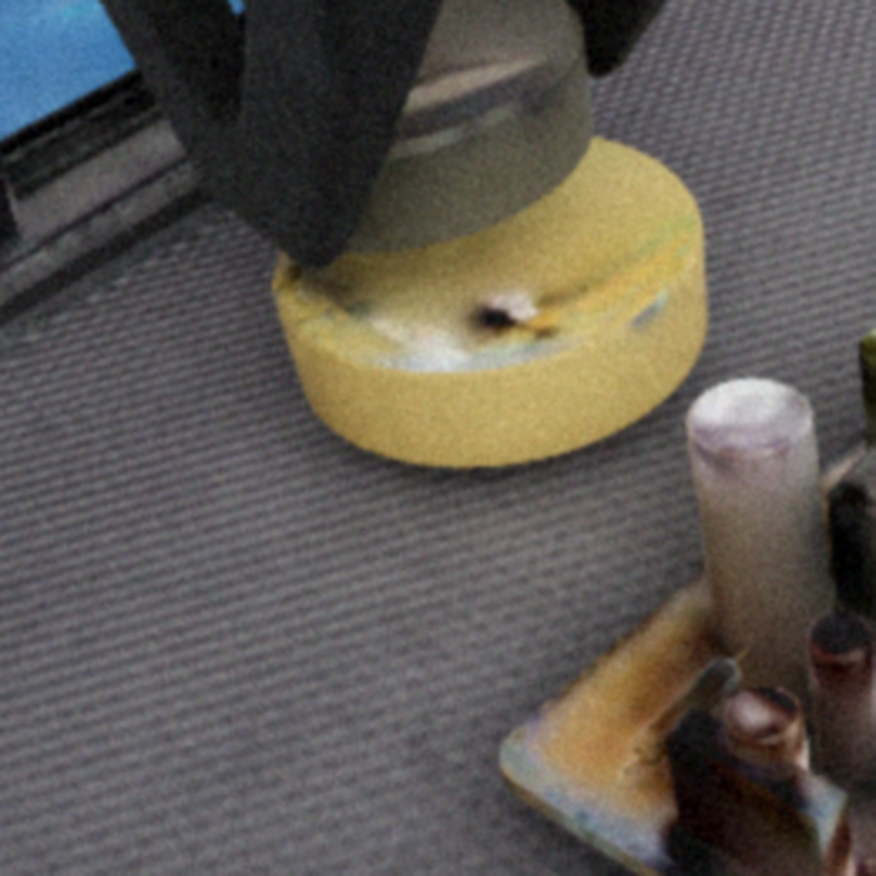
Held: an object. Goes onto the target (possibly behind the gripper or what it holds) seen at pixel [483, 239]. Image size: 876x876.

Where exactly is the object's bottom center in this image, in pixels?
(420, 153)
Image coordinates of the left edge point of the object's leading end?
(249, 194)
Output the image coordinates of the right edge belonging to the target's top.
(698, 199)
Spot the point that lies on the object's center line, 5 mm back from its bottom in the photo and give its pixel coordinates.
(408, 105)
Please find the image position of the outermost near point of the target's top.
(510, 367)
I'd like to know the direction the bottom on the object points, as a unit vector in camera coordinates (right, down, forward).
[0.22, 0.86, 0.45]
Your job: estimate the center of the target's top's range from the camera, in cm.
19.4 cm
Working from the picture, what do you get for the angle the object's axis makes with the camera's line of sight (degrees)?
61°
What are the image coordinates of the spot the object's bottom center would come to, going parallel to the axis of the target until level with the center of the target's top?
(437, 242)
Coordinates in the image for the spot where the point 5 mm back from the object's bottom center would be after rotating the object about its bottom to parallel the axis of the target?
(411, 105)
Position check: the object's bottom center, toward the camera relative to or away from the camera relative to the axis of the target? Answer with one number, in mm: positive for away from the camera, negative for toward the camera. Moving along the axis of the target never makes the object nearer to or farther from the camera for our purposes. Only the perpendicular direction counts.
1.1
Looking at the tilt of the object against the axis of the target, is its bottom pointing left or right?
Right
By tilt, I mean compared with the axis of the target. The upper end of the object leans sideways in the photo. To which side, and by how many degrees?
Left, 3°
